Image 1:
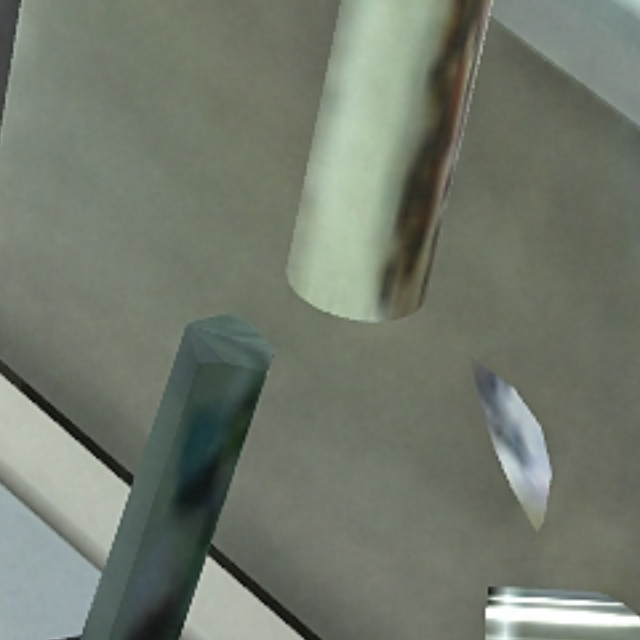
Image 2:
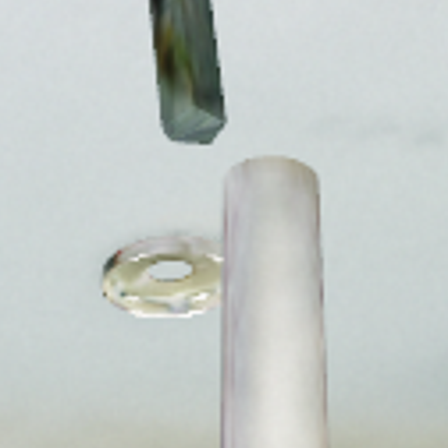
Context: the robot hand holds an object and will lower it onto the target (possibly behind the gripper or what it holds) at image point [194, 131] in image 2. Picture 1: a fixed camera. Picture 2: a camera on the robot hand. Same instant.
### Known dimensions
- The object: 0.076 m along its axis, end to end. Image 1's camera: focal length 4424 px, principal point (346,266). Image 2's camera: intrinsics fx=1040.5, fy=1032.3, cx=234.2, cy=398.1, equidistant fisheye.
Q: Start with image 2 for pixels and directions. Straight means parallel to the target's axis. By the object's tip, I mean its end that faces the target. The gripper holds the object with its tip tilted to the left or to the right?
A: The tip is tilted to the right.
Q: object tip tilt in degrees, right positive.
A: 5
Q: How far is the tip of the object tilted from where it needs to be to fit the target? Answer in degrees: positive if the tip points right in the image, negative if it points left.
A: +5°
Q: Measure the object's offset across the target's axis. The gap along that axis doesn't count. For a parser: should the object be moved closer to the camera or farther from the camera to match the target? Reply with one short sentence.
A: It should be moved farther from the camera.
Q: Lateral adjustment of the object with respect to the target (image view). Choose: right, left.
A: Left
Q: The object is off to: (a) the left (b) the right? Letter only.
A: b
